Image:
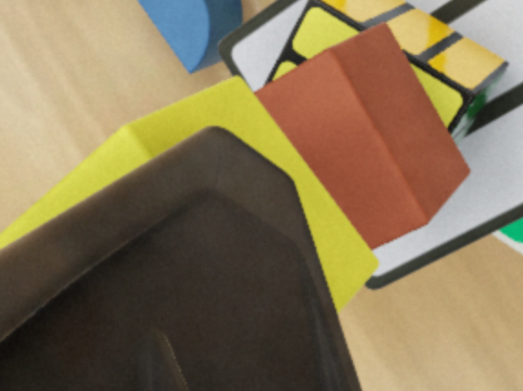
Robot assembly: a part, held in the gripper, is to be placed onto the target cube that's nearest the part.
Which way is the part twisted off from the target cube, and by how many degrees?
Counterclockwise, 7.7°
